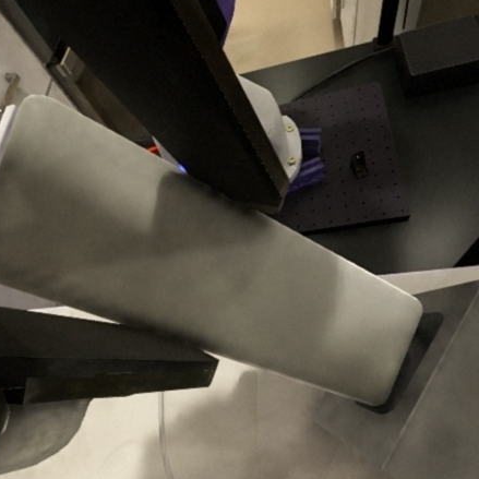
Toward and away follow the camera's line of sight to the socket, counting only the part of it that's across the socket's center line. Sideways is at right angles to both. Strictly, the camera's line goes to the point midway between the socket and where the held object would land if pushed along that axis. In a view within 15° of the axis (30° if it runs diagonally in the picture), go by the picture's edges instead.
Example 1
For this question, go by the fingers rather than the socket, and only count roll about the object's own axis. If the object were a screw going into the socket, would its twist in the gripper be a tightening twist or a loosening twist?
It would be a loosening twist of 2 degrees.
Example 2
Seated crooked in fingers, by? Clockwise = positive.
-2°
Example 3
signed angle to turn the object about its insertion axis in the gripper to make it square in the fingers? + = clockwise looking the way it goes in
+2°
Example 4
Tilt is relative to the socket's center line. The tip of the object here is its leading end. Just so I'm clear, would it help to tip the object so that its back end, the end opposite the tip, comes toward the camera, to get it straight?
No
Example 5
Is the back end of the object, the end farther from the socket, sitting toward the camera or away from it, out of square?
Toward the camera
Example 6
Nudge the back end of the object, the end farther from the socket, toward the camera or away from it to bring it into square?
Away from it
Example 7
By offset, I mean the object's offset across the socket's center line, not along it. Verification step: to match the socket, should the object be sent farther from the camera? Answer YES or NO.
YES
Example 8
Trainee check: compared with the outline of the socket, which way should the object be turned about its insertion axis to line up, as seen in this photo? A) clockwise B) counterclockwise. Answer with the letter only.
B
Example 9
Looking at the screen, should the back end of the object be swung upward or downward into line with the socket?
upward
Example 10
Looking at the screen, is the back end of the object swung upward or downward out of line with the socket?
downward
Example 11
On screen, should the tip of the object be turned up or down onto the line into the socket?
down
